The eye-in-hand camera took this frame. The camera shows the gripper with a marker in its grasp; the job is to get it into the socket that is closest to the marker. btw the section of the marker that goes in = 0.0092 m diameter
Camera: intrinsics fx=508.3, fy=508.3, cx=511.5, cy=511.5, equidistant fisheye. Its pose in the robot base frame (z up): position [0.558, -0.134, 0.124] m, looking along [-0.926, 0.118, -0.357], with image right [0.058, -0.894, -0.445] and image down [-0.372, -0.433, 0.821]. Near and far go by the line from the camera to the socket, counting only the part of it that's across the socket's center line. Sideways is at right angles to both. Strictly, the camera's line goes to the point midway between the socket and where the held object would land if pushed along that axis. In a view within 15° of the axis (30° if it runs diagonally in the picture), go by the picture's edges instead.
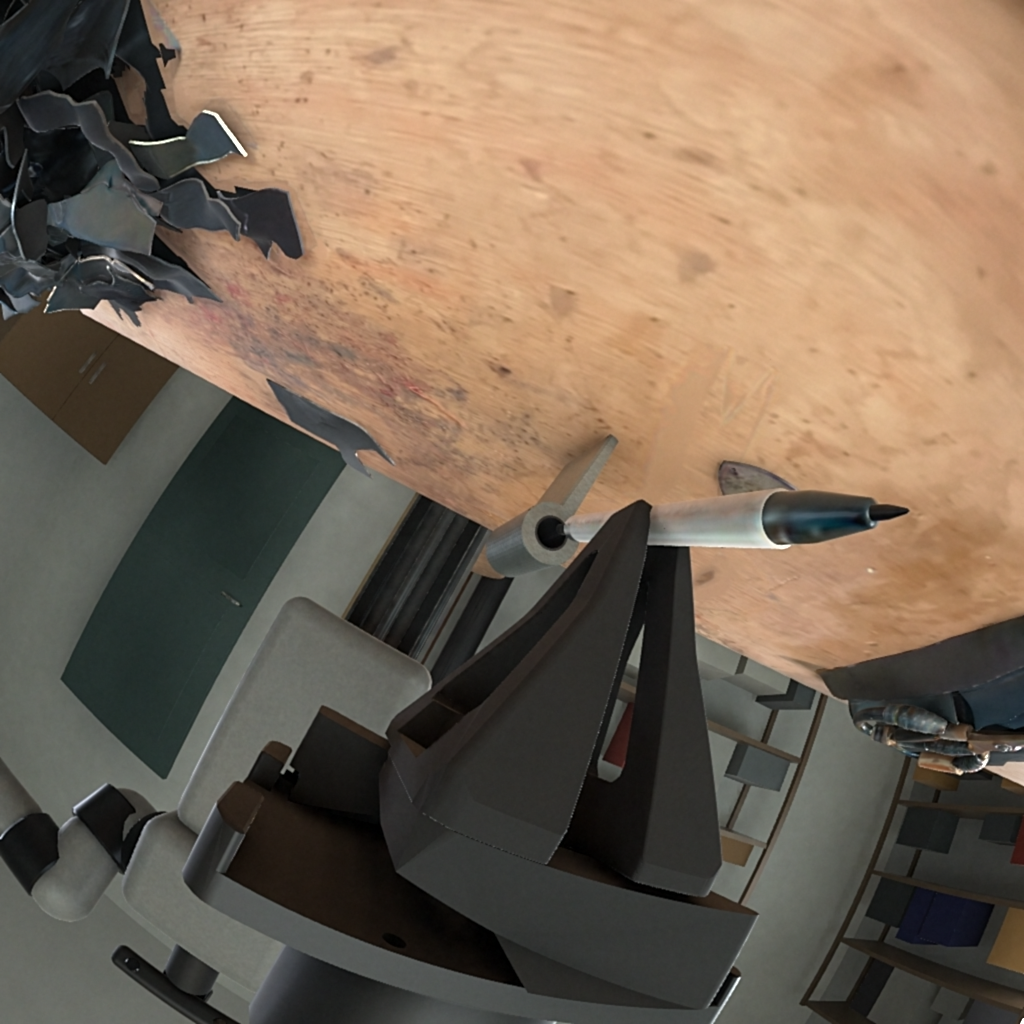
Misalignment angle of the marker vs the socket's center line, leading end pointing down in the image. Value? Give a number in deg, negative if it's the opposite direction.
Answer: -6

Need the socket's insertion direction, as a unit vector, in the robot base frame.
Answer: [-0.95, 0.32, 0.00]

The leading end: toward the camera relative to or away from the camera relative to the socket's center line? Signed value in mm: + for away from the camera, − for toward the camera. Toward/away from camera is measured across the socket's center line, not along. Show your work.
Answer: Leading end at (560, 529), socket at (551, 533)
Gap along the axis ≈ 2.3 mm
Pushed straight in, it lands at (558, 530)
Its miss has a component of 6.9 px away from the camera
Scale that way ≈ 2.31 px/mm
Offset = 6.9 / 2.31 = 3.0 mm
Answer: 3.0

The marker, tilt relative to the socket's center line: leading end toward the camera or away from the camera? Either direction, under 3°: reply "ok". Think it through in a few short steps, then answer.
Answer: Leading end at (560, 529)
50 mm back along its center line: (608, 527)
If it were straight, that would be at (631, 497)
The difference has a component of 30.0 px toward the camera
At about 2.8 px/mm, that's 30.0 / 2.8 = 10.7 mm
Its rear end leans asin(10.7 / 50) = 12° that way, so its leading end points away from the camera
Answer: Away

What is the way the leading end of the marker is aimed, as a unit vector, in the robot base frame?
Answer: [-0.94, 0.26, -0.23]

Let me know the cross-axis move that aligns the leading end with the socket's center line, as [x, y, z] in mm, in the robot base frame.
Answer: [0.6, 1.7, 2.4]

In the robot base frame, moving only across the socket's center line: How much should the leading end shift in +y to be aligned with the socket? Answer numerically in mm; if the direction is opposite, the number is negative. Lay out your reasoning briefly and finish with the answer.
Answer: Move down in the image ≈ 0.0 mm, along [-0.25, -0.76, 0.60]
Move away from the camera ≈ -3.0 mm, along [-0.19, -0.57, -0.80]
y: 0.0 × -0.76 + -3.0 × -0.57 = 1.7 mm
Answer: 1.7
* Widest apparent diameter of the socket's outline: 32 px
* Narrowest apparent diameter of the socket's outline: 28 px
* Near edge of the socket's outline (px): (538, 538)
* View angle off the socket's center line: 26°
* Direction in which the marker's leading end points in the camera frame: [-0.18, 0.04, 0.98]
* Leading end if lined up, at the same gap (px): (554, 531)
